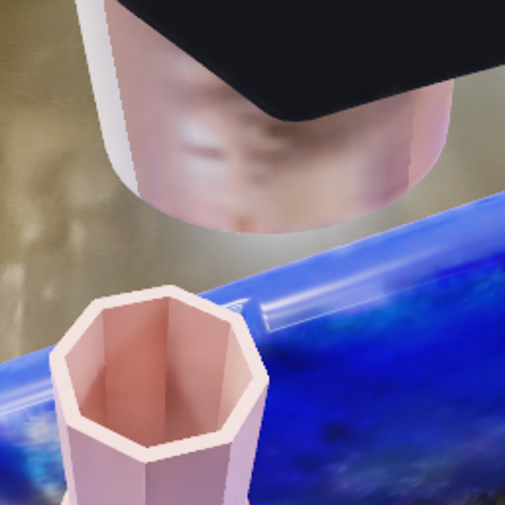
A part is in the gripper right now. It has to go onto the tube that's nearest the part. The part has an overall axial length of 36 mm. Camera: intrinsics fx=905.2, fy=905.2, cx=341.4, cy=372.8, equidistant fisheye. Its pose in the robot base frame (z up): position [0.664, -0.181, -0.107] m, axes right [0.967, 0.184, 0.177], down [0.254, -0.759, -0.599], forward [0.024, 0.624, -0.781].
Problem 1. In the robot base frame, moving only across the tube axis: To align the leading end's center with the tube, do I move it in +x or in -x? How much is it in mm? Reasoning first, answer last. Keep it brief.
Move right ≈ -7.7 mm, along [0.98, 0.21, 0.00]
Move away from the camera ≈ -4.6 mm, along [-0.21, 0.98, 0.00]
x: -7.7 × 0.98 + -4.6 × -0.21 = -6.6 mm
So: 6.6 mm -x
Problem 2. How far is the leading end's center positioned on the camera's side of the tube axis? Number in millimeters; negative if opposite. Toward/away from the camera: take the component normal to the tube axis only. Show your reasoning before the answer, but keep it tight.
Leading end at (276, 120), tube at (158, 367)
Gap along the axis ≈ 26.1 mm
Pushed straight on, it lands at (242, 336)
Its miss has a component of 37.8 px away from the camera
Scale that way ≈ 8.27 px/mm
Offset = 37.8 / 8.27 = 4.6 mm
So: -4.6
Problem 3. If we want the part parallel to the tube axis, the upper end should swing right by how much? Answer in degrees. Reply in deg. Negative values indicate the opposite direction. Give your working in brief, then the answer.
Leading end at (276, 120)
10 mm back along its center line: (270, 7)
If it were straight, that would be at (295, 8)
The difference has a component of 24.3 px left
At about 14.47 px/mm, that's 24.3 / 14.47 = 1.7 mm
Its upper end leans asin(1.7 / 10) = 10° that way, so its leading end points right
So: +10
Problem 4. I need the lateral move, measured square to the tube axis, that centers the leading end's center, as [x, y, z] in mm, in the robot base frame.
[-6.6, -6.1, 0.0]
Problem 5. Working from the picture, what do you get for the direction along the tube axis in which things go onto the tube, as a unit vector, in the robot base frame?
[0.00, 0.00, -1.00]
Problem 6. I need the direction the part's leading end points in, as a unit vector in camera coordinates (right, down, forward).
[-0.01, 0.60, 0.80]
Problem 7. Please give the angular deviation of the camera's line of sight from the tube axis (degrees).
37
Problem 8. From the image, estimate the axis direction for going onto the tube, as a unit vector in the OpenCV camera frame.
[-0.18, 0.60, 0.78]
